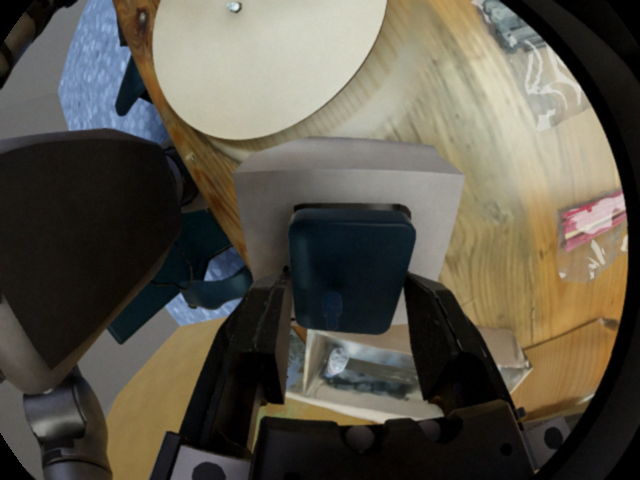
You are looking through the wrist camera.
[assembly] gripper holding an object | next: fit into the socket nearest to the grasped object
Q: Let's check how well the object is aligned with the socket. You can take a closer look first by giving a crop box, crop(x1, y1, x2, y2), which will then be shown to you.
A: crop(220, 150, 450, 380)
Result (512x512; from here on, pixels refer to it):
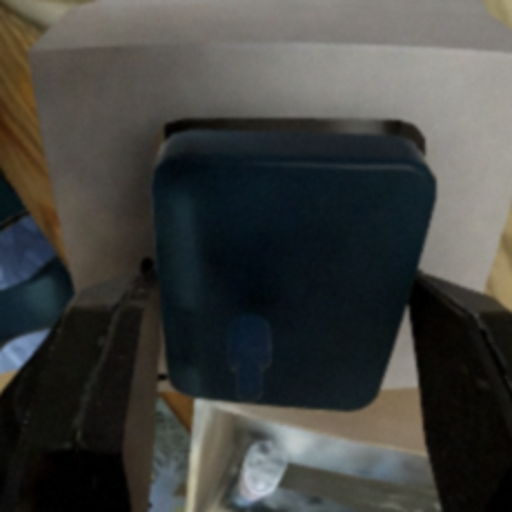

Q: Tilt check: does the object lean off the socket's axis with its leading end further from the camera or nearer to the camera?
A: further

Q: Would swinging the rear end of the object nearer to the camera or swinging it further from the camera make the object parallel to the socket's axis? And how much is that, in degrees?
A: further, 3°

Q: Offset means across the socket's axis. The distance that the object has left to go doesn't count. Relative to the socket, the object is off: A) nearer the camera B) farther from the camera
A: A

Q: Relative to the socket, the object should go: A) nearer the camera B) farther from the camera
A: B

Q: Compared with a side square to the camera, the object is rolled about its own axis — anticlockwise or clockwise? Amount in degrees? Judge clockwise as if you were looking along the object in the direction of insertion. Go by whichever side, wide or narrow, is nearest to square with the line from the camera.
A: clockwise, 8°
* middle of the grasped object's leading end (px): (284, 273)
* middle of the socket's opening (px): (285, 260)
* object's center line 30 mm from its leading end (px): (294, 392)
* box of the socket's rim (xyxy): [152, 118, 424, 360]
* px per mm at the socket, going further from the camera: 3.7
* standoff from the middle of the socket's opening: 7.9 mm
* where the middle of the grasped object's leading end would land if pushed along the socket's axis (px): (282, 248)
